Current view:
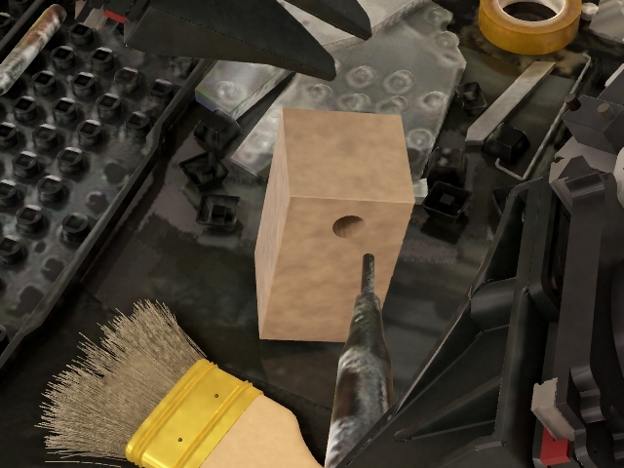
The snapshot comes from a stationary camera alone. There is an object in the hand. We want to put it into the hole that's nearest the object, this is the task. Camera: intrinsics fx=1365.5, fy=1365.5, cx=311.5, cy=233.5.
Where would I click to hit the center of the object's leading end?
(368, 257)
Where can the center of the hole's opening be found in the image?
(349, 227)
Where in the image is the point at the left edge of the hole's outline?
(332, 229)
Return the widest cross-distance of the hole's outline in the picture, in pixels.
34 px
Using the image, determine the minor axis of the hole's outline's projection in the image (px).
23 px
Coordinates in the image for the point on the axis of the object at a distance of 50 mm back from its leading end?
(365, 356)
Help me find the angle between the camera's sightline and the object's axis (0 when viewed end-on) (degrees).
42 deg
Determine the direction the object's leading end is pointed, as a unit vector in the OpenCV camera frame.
[0.05, -0.66, 0.75]
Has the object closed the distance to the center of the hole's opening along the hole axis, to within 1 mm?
no
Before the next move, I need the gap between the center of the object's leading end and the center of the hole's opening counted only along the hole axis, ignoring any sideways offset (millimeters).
15 mm
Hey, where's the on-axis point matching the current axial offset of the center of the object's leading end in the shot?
(353, 256)
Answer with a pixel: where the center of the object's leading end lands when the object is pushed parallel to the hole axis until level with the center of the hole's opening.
(364, 228)
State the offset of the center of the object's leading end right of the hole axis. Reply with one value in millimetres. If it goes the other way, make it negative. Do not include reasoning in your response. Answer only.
6
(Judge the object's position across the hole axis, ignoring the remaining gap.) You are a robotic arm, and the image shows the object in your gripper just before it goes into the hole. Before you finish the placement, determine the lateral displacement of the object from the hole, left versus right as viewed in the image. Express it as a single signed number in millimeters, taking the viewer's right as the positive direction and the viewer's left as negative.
+6 mm
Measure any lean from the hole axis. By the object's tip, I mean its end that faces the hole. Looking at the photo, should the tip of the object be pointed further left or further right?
It should be pointed further left.
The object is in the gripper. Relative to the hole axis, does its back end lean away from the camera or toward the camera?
toward
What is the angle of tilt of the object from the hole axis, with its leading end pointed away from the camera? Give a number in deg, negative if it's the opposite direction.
8
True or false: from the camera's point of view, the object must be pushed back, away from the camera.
False
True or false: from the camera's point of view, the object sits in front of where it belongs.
False
